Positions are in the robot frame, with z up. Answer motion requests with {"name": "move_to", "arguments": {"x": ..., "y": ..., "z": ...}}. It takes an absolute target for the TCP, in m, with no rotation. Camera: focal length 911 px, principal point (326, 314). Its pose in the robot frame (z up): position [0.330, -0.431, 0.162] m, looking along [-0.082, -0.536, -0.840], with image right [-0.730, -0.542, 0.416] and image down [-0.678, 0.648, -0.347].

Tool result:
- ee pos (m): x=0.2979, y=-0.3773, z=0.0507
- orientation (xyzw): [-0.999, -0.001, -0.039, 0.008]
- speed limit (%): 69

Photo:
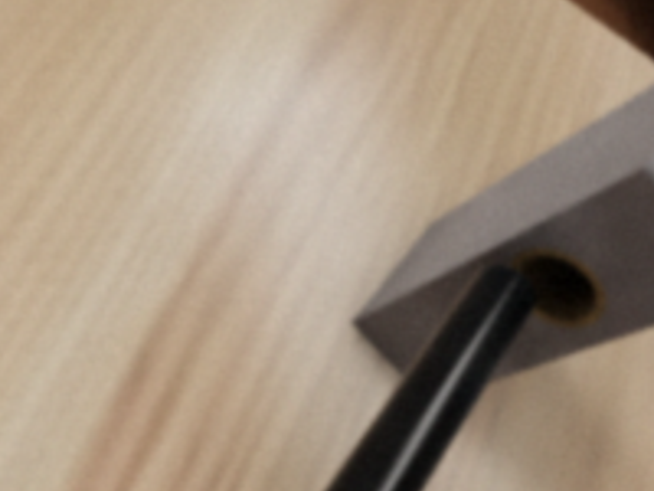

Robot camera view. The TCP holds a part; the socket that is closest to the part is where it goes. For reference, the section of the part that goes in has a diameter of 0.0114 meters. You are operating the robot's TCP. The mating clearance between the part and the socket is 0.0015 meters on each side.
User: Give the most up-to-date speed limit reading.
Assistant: 69%
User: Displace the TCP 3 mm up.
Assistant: {"name": "move_to", "arguments": {"x": 0.2979, "y": -0.3773, "z": 0.0537}}
